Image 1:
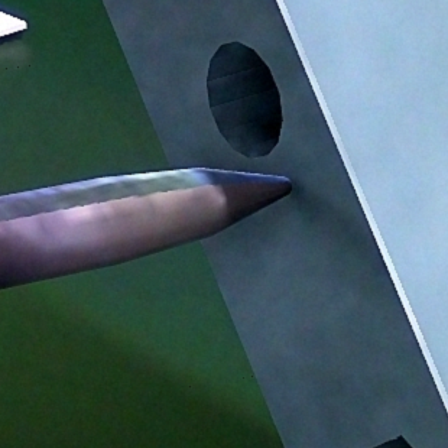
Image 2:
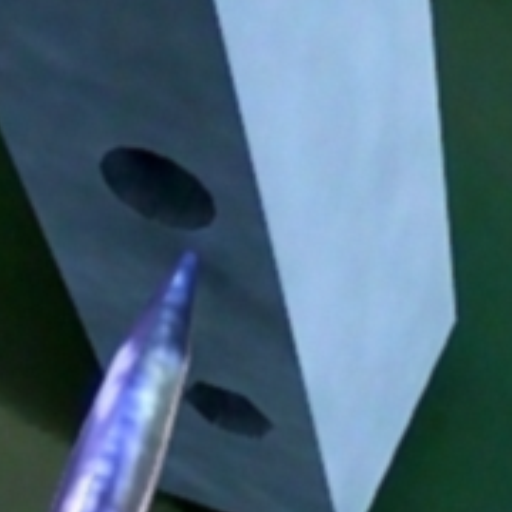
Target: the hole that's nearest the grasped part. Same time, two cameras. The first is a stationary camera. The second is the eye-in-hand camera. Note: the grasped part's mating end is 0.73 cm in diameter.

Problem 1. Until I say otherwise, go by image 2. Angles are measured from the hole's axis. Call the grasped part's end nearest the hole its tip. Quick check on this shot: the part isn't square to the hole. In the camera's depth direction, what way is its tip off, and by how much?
Away from the camera, 7°

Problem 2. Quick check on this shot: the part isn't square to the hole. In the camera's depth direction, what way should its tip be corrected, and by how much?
Toward the camera, 7°

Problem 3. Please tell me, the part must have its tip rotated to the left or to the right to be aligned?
To the right.

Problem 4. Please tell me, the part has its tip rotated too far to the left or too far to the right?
Too far to the left.

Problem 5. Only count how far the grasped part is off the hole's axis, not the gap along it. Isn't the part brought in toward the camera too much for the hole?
No

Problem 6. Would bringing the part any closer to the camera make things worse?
No

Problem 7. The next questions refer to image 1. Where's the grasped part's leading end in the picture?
[285, 186]

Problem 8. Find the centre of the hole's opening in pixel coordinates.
[244, 100]

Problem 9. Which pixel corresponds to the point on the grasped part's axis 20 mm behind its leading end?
[140, 215]

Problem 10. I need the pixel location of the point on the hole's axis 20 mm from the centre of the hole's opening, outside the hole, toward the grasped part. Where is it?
[85, 147]

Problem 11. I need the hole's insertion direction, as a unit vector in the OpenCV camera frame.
[0.77, -0.23, 0.60]

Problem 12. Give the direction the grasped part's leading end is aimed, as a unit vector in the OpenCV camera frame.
[0.69, -0.12, 0.71]

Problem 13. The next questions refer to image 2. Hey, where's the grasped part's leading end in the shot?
[188, 256]

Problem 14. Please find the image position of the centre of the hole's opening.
[157, 189]

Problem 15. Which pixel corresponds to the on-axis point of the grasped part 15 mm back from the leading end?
[145, 377]

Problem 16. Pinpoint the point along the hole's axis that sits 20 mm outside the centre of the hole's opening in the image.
[64, 356]

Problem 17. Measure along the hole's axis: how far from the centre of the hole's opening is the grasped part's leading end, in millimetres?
0 mm

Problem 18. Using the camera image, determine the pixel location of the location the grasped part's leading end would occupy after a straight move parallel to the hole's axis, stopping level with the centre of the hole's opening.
[190, 253]

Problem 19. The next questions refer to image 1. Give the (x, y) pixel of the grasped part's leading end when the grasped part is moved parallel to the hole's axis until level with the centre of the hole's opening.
[288, 185]
